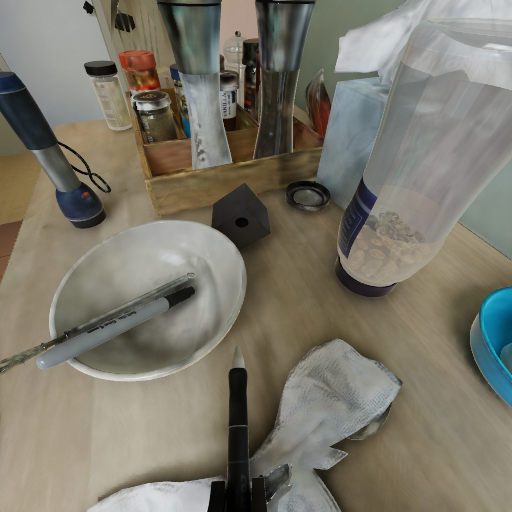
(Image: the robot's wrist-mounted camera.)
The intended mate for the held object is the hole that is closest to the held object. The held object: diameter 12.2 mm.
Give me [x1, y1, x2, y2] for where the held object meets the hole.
[90, 200, 400, 510]
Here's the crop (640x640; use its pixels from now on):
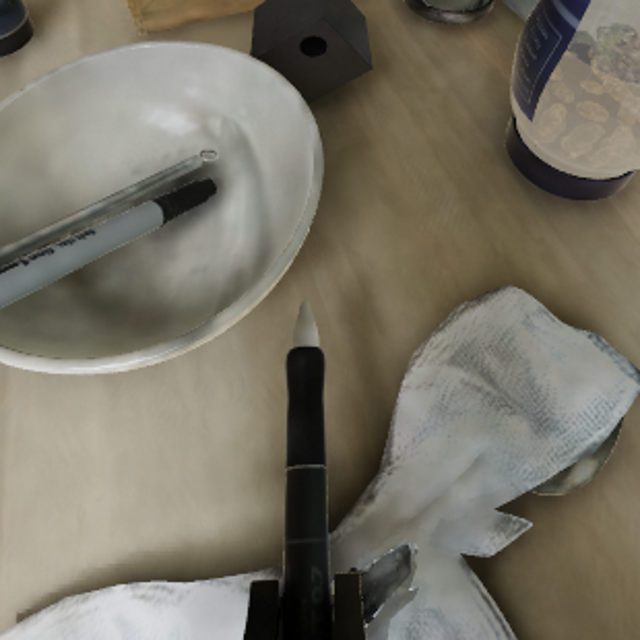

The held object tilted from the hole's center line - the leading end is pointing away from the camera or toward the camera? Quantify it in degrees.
0 deg

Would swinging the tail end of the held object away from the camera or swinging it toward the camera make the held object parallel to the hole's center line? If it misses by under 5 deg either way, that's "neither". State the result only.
neither

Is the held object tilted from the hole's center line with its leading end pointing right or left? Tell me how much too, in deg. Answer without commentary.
0 deg

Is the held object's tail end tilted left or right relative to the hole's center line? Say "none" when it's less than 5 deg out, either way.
none
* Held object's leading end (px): (305, 302)
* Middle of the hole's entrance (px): (313, 46)
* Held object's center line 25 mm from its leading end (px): (305, 386)
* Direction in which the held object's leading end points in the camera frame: [-0.05, -0.75, 0.66]
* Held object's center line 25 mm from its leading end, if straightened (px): (306, 386)
